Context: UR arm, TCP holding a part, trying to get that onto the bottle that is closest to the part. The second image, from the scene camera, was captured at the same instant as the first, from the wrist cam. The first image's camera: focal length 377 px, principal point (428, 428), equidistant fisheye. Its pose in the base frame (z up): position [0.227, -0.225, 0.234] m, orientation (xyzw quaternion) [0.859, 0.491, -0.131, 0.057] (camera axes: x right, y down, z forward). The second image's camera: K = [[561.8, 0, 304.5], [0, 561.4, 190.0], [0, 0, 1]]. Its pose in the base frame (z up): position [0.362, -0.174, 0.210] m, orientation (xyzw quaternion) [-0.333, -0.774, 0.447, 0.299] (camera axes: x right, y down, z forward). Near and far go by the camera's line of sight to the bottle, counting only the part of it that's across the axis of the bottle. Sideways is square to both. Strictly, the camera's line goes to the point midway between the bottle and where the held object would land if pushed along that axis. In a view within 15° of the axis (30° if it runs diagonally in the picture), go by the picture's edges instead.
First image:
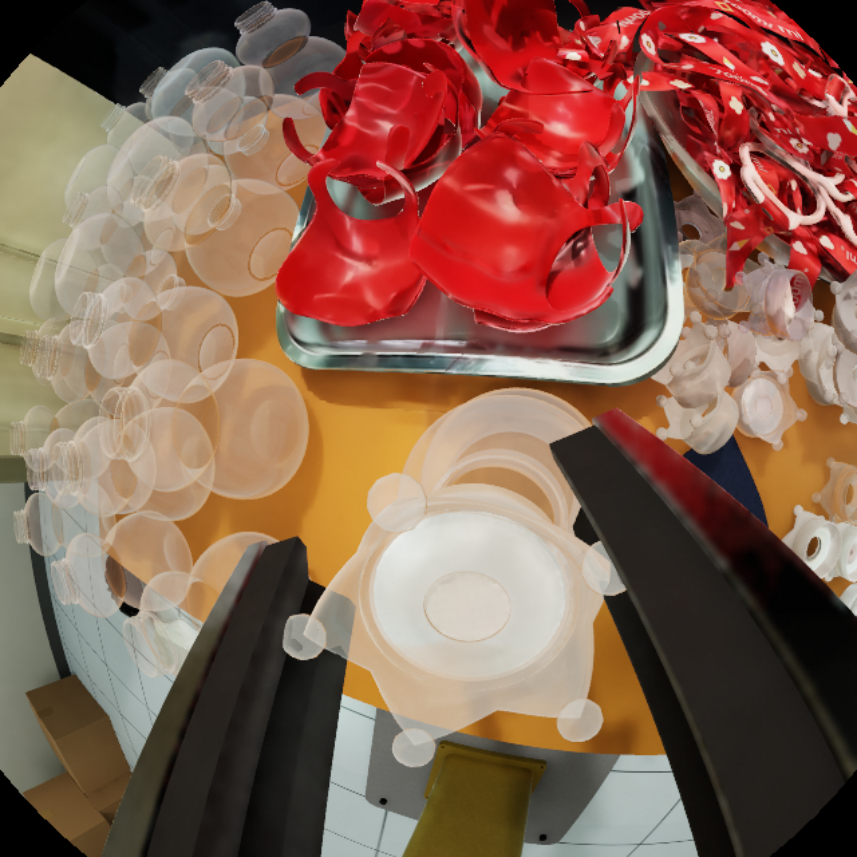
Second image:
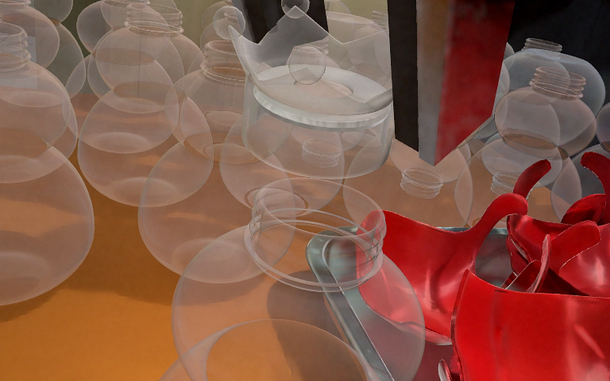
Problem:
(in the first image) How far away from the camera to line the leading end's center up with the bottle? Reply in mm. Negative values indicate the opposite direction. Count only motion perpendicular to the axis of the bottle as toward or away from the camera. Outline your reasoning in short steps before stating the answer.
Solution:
The first image: leading end at (473, 573), bottle at (490, 531)
The second image: leading end at (315, 140), bottle at (320, 204)
Let g be the gap along the axis, d the offset away from the first image's camera, and s the offset to the right in the first image
s ≈ 0.9 mm
In the first image it looks 9.4 mm out along the axis: 0.27 g + 0.96 d - 0.02 s = 9.4
In the second image it looks 16.2 mm out along the axis: 0.9 g - 0.03 d - 0.44 s = 16.2
Solving: g = 18.6 mm, d = 4.6 mm
Answer: -4.6

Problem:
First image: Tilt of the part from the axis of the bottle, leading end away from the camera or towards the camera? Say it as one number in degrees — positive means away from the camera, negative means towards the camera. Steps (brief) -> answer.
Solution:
Leading end at (473, 573)
30 mm back along its center line: (456, 663)
If it were straight, that would be at (433, 645)
The difference has a component of 7.1 px away from the camera
At about 5.89 px/mm, that's 7.1 / 5.89 = 1.2 mm
Its rear end leans asin(1.2 / 30) = 2° that way, so its leading end points towards the camera
Answer: -2

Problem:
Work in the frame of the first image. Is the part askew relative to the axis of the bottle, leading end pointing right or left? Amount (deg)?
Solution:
left, 8 degrees
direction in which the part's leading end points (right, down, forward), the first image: [0.18, -0.06, 0.98]
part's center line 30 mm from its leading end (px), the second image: (332, 26)
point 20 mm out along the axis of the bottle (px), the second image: (334, 137)
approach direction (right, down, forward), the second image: [-0.17, 0.89, 0.42]
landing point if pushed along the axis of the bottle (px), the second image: (303, 203)
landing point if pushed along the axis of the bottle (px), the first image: (485, 548)

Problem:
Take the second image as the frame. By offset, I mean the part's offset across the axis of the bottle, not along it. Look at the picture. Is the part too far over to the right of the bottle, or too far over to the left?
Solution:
left
